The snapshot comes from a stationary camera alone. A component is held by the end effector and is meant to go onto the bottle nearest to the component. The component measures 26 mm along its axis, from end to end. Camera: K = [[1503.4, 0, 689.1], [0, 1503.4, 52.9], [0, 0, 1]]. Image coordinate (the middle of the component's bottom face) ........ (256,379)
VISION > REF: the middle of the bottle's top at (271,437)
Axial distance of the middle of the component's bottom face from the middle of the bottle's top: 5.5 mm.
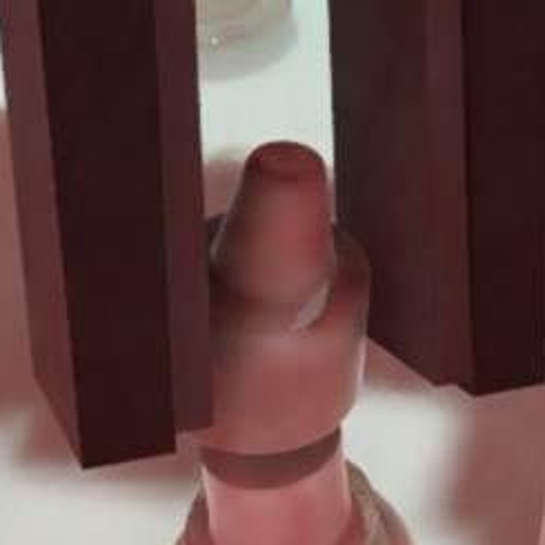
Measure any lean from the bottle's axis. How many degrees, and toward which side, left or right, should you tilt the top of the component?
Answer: 11 degrees, left

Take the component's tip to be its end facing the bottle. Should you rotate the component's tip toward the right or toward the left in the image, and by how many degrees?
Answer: Toward the right, 11°

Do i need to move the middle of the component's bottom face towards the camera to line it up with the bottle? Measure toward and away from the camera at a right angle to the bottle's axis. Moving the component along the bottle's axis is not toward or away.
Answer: Yes

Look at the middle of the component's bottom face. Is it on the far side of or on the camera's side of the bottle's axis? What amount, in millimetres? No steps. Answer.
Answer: 2 mm to the far side

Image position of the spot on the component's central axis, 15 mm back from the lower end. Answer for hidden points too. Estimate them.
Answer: (273,256)

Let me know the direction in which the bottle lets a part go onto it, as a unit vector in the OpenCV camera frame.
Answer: [-0.05, 0.85, 0.52]

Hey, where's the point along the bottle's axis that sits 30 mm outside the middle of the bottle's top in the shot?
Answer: (237,178)

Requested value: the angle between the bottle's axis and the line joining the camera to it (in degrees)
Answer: 45

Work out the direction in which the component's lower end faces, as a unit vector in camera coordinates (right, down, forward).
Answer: [-0.24, 0.83, 0.51]

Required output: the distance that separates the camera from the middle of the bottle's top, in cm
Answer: 15.0 cm

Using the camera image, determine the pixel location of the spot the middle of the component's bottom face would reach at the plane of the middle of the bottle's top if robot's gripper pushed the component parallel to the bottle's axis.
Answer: (262,422)

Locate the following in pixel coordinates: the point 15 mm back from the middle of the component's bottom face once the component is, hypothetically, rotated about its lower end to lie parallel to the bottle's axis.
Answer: (240,252)
